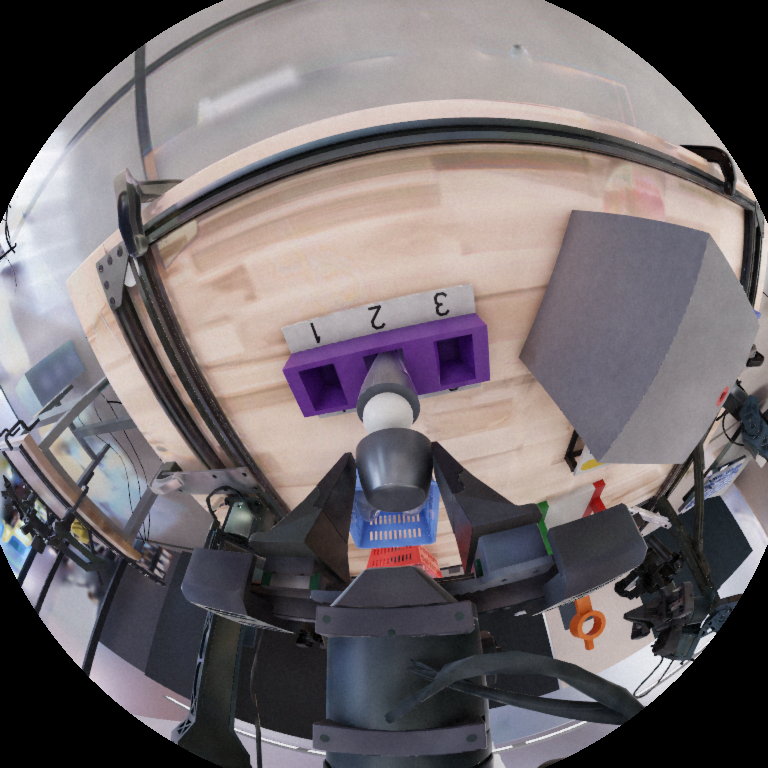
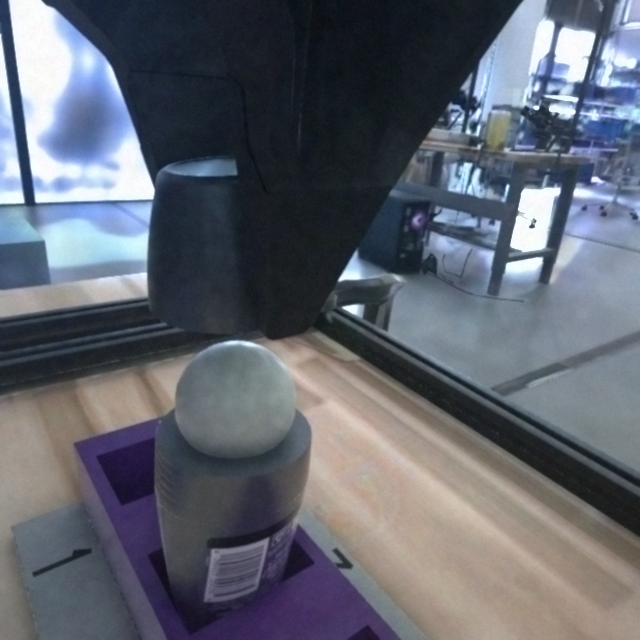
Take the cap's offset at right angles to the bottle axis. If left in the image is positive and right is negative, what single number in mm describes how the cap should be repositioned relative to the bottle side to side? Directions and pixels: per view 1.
+3.0 mm
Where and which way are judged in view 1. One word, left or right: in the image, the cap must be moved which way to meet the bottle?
left
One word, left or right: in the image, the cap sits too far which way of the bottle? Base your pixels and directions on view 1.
right
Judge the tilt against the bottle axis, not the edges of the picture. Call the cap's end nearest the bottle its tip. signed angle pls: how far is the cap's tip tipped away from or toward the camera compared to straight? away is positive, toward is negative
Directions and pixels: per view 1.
-6°
